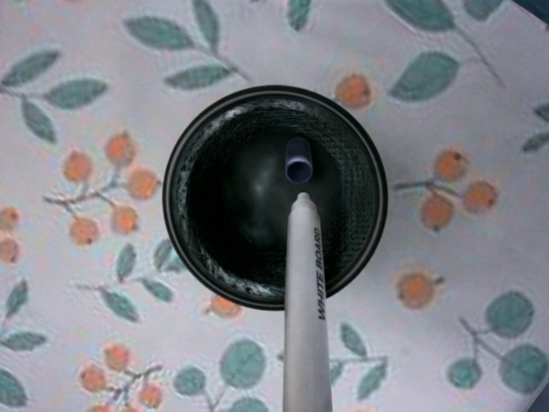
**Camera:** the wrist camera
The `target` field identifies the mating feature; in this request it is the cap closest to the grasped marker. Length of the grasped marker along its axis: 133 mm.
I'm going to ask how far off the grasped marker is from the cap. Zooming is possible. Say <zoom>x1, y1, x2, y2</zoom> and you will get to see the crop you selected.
<zoom>260, 130, 360, 230</zoom>
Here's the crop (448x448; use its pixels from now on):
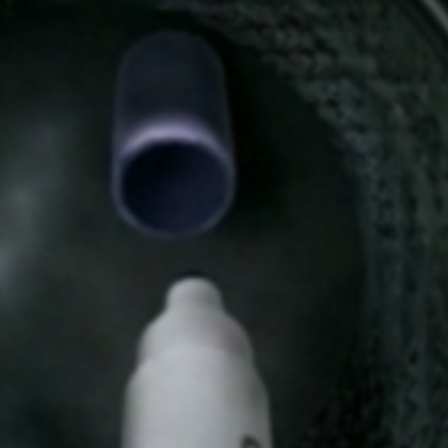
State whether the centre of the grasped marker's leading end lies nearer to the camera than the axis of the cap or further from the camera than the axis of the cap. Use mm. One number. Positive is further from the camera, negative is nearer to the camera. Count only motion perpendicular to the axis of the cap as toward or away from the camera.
+1.9
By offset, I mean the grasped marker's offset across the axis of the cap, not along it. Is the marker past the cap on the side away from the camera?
Yes
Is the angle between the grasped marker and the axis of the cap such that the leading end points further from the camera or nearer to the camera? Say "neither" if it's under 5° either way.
neither
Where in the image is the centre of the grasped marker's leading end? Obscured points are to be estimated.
(193, 274)
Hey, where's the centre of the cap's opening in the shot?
(173, 187)
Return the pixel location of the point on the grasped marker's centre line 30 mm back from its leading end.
(195, 424)
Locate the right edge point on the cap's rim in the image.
(227, 185)
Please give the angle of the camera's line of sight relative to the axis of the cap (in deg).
31.7°
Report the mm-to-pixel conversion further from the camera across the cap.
6.7
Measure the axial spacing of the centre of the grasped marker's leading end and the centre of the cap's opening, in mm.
16.9 mm
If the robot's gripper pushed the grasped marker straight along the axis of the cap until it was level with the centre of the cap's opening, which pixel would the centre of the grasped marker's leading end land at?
(189, 199)
